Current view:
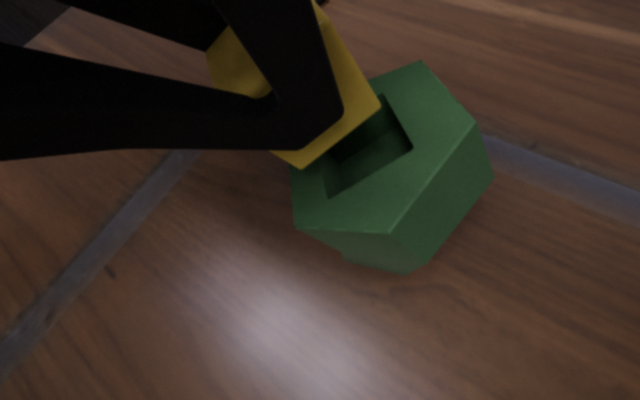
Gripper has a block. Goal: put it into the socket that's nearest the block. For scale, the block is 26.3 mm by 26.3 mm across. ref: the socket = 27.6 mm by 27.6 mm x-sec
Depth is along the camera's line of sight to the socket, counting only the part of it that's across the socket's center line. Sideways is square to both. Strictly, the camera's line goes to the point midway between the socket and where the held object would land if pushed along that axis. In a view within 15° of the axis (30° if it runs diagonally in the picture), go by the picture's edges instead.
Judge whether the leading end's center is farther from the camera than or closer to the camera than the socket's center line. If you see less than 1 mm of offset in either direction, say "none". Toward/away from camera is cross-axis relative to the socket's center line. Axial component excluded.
Farther

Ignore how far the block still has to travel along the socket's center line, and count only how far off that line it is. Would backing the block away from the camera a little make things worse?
Yes

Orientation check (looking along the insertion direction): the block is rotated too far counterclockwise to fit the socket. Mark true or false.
True

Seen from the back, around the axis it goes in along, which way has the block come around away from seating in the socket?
Counterclockwise

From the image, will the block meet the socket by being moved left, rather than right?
No

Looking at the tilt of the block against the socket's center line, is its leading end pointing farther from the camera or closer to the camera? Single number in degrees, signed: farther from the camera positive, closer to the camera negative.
+13

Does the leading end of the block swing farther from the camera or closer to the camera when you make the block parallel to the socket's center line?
Closer

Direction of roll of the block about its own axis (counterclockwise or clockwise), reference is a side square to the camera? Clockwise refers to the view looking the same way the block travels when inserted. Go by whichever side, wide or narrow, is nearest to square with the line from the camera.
Clockwise
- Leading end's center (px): (321, 110)
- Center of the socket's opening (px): (356, 144)
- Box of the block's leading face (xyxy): [275, 51, 384, 172]
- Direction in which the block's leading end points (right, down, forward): [0.53, 0.27, 0.80]
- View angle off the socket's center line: 50°
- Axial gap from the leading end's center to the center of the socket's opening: 14.2 mm
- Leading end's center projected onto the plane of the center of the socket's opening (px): (348, 139)
